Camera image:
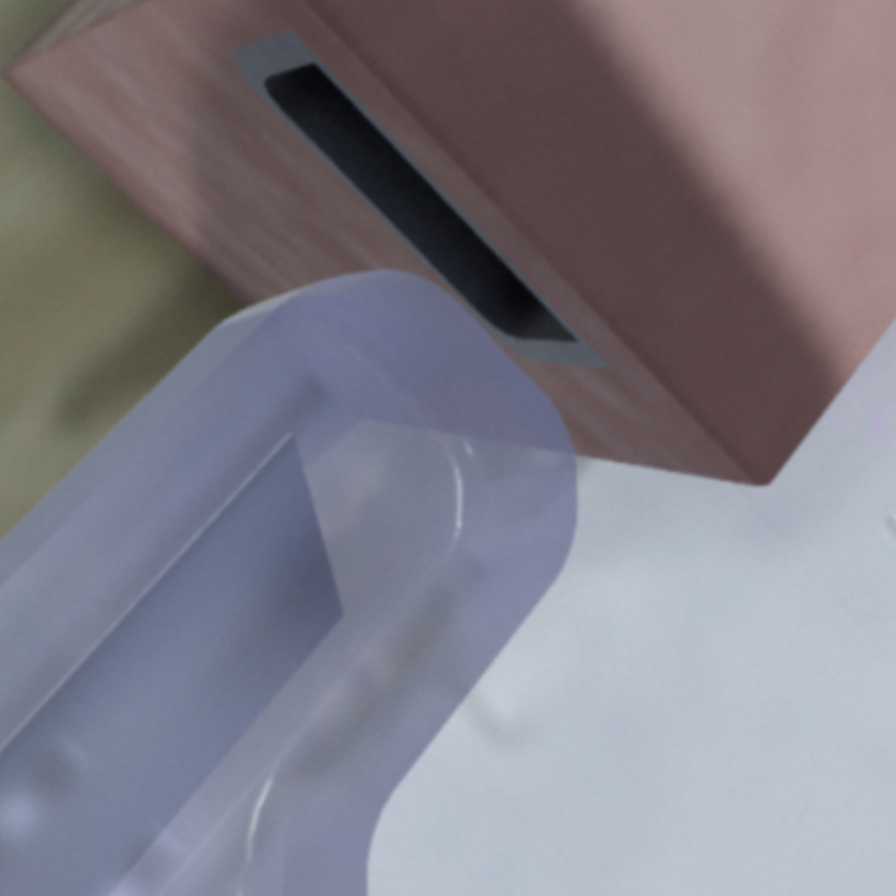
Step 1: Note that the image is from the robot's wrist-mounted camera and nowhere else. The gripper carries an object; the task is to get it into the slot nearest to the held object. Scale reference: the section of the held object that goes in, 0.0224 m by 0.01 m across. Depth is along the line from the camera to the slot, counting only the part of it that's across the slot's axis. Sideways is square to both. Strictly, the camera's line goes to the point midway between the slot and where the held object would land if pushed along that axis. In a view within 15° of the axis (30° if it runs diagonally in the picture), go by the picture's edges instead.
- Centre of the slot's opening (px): (416, 211)
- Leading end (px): (466, 366)
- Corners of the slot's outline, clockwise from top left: (254, 81), (314, 62), (578, 342), (503, 337)
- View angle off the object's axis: 62 degrees
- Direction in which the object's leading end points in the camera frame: [0.53, -0.68, 0.50]
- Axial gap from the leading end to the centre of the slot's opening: 6.6 mm
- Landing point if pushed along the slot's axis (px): (535, 283)
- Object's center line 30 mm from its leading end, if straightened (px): (115, 782)

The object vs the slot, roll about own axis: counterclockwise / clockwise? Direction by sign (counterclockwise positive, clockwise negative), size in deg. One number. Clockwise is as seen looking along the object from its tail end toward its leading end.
1

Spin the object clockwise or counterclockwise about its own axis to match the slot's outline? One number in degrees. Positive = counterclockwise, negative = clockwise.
-1

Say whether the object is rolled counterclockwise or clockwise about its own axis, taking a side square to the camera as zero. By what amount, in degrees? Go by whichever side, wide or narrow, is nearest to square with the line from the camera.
Clockwise, 19 degrees

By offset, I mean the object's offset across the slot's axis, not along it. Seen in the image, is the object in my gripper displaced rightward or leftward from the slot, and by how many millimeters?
Rightward, 8.2 mm

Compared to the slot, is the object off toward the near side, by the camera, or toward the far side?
Toward the near side, 4.6 mm.

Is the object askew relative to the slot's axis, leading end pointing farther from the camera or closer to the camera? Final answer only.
Farther

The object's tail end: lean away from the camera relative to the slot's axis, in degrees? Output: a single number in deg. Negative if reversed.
-13
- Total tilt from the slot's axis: 13 degrees
